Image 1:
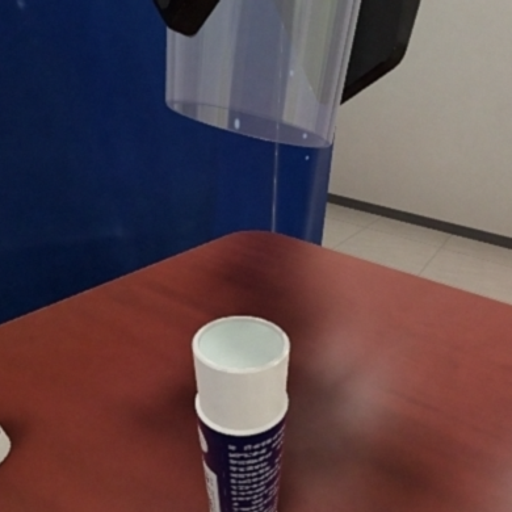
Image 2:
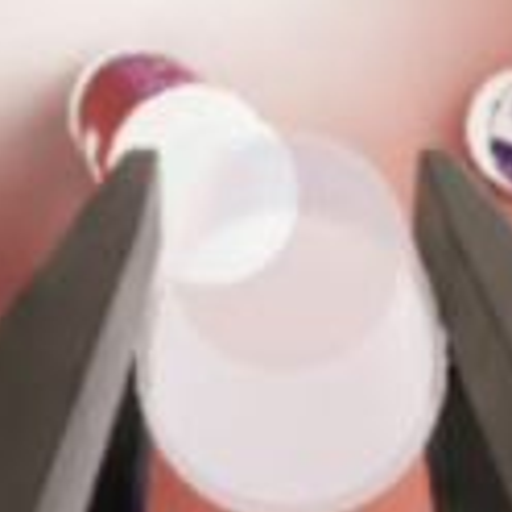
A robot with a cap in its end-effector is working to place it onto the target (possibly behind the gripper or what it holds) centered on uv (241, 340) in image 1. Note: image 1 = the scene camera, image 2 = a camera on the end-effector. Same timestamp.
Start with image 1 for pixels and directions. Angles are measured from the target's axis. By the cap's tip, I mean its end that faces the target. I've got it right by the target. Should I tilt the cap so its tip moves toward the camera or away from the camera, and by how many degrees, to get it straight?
Tip away from the camera, 12°
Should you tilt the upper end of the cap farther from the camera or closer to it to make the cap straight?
closer
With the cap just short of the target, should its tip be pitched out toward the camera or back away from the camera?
Back away from the camera
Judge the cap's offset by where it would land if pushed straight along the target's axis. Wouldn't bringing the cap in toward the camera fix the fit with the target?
No
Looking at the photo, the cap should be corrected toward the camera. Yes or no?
No
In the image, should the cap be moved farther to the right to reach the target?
No
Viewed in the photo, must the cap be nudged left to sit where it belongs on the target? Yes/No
Yes
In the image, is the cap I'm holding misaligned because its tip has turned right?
No
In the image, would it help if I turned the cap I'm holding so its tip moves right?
Yes
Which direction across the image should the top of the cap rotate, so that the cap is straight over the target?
Left
